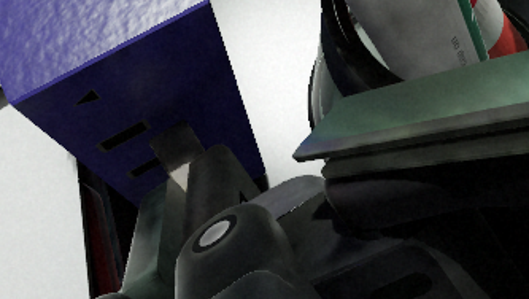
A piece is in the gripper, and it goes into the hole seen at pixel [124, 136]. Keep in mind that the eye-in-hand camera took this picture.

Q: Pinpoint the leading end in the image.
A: [167, 130]
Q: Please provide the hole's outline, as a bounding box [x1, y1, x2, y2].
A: [99, 121, 147, 151]
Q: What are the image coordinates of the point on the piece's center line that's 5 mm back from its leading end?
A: [181, 154]
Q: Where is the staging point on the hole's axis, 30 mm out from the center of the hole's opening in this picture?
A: [198, 289]
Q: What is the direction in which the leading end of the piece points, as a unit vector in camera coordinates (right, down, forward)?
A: [-0.53, -0.82, 0.20]
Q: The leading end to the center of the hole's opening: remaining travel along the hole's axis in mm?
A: 3.2 mm
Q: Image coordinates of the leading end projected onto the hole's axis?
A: [131, 151]
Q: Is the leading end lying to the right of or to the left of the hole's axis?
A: right
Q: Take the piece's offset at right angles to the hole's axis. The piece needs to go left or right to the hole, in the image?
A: Left
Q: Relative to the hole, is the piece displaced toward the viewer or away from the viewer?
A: Toward the viewer
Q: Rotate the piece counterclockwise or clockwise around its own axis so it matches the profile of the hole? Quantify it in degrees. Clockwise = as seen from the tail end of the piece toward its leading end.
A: clockwise, 2 deg
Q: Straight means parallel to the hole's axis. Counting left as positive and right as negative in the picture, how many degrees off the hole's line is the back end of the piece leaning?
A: -5°
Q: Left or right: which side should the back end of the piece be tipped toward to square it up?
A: Left
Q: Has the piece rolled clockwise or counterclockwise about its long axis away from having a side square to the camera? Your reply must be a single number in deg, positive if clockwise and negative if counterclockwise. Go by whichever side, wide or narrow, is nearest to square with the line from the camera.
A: -4
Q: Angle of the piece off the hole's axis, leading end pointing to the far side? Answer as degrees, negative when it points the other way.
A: -8
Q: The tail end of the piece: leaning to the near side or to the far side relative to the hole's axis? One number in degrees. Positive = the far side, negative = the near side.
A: 8
